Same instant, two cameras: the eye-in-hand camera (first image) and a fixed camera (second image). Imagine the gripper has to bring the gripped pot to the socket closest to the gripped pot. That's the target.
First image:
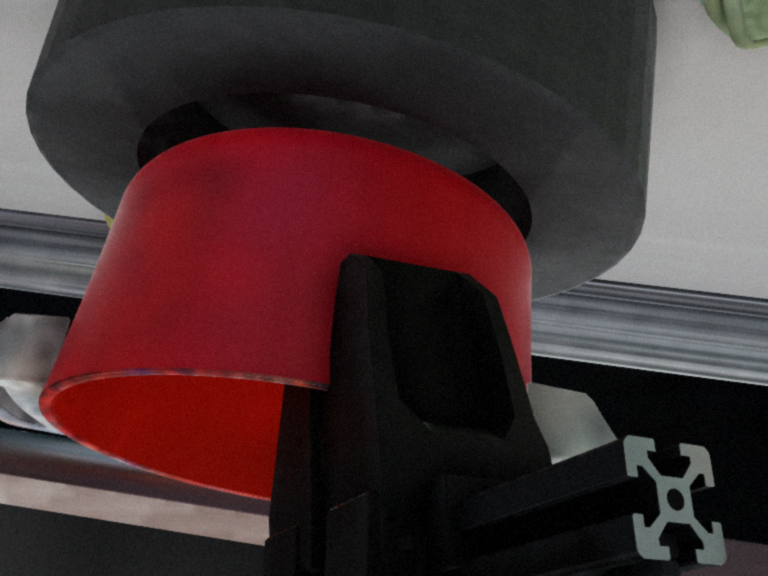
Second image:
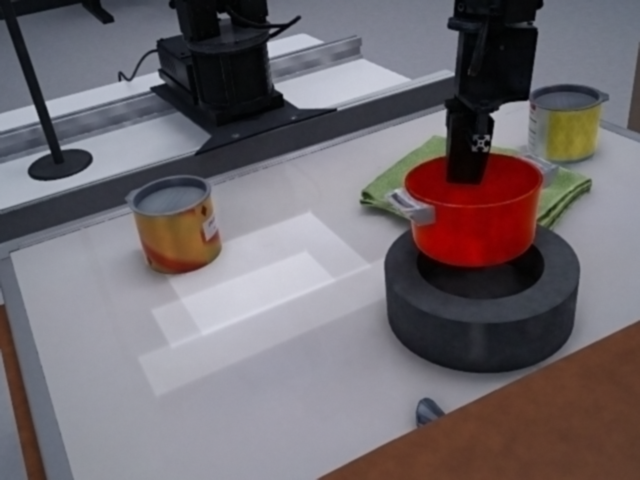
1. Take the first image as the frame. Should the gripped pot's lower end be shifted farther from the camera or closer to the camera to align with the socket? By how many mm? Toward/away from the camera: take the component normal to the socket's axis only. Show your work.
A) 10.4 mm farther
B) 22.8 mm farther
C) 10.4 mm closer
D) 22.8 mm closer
The first image: leading end at (330,230), socket at (334,203)
The second image: leading end at (472,239), socket at (479,260)
Let g be the gap along the axis, d the offset away from the first image's camera, and s the offset to the right in the first image
s ≈ 0.3 mm
In the first image it looks 5.5 mm out along the axis: 0.91 g + 0.42 d = 5.5
In the second image it looks 14.3 mm out along the axis: 0.82 g - 0.51 d + 0.27 s = 14.3
Solving: g = 10.9 mm, d = -10.4 mm
=> A

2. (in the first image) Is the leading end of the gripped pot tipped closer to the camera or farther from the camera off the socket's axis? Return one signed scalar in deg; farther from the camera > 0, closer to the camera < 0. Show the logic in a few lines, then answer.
Leading end at (330,230)
30 mm back along its center line: (305,370)
If it were straight, that would be at (302,372)
The difference has a component of 2.9 px closer to the camera
At about 1.31 px/mm, that's 2.9 / 1.31 = 2.2 mm
Its tail end leans asin(2.2 / 30) = 4° that way, so its leading end points farther from the camera
=> 4

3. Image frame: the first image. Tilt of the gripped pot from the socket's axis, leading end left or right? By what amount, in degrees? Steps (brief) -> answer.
Leading end at (330,230)
30 mm back along its center line: (305,370)
If it were straight, that would be at (302,372)
The difference has a component of 2.0 px right
At about 5.3 px/mm, that's 2.0 / 5.3 = 0.4 mm
Its tail end leans asin(0.4 / 30) = 1° that way, so its leading end points left
=> 1 degree left
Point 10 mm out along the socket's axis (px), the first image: (326,245)
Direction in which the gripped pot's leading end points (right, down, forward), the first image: [0.13, -0.90, 0.41]
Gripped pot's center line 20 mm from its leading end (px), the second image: (472,213)
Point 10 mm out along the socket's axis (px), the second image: (479,248)
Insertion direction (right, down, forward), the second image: [0.10, 0.84, 0.54]
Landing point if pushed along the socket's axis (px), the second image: (472,253)
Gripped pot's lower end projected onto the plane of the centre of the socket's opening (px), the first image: (340,182)
